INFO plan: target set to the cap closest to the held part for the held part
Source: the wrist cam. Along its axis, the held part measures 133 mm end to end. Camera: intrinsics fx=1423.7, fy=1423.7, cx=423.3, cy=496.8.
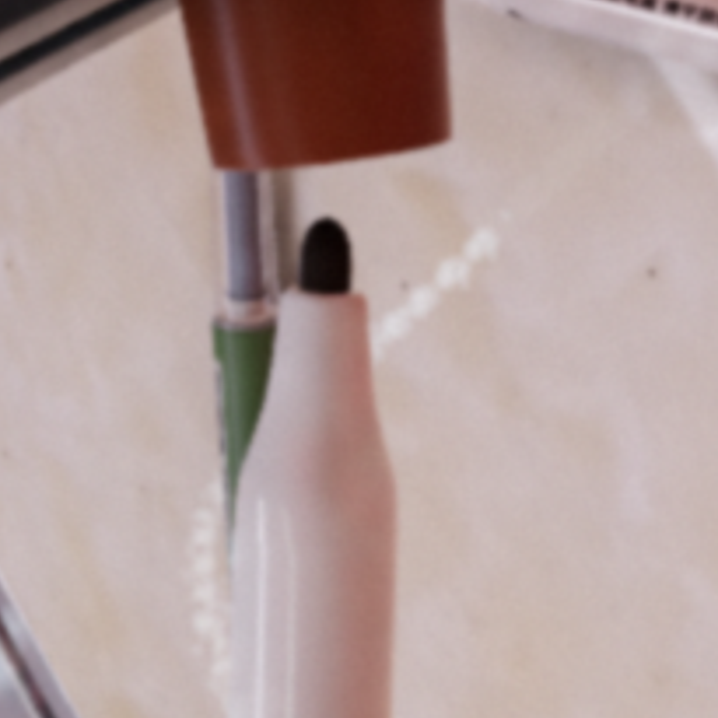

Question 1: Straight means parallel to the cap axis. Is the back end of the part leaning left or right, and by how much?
Left, 10°

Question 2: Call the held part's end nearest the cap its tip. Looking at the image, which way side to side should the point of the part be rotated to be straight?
Left

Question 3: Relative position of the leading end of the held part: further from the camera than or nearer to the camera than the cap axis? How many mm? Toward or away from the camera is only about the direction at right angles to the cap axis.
Unclear from this view: somewhere between 1.0 mm further and 11.0 mm further. A closer look or another angle would help.

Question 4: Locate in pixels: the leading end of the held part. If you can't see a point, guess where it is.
[327, 217]

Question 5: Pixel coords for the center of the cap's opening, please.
[333, 154]

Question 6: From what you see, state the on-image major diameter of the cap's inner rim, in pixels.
212

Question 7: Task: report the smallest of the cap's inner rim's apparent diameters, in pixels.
14

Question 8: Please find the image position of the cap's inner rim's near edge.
[334, 162]

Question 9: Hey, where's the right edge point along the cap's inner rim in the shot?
[438, 141]

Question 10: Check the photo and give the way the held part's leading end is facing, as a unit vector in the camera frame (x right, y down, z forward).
[0.05, -0.95, -0.30]

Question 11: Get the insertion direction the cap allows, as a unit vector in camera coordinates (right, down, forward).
[-0.12, -0.95, -0.30]

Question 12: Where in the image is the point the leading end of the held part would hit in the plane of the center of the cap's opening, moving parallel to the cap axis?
[318, 152]
